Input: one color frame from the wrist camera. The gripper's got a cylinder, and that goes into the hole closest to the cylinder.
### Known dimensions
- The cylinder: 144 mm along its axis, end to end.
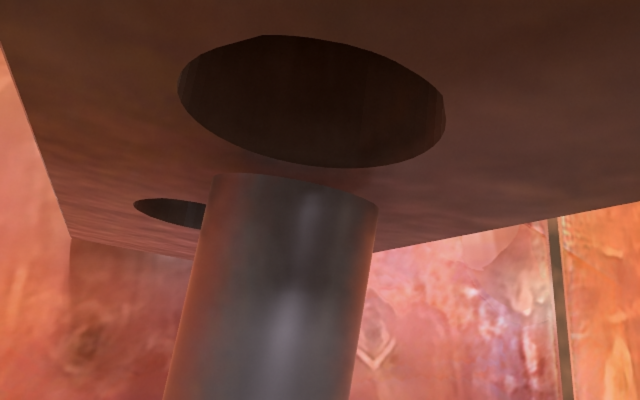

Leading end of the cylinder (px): x=296, y=196
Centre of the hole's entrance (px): x=311, y=119
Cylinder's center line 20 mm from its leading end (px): x=266, y=348
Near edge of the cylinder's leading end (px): x=297, y=179
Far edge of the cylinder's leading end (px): x=294, y=208
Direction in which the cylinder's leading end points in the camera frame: [0.18, -0.97, 0.17]
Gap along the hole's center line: 4.1 mm
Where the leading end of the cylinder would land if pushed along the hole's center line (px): x=300, y=168
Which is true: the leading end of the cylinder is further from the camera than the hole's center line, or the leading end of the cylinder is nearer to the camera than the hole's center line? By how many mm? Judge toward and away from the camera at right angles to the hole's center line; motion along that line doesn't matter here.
Further, 15.7 mm
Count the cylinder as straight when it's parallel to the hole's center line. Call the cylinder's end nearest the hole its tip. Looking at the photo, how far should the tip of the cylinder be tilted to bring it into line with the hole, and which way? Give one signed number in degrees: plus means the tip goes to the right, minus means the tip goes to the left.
-2°
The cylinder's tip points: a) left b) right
b
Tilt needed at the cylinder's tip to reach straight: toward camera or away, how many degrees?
Away, 6°
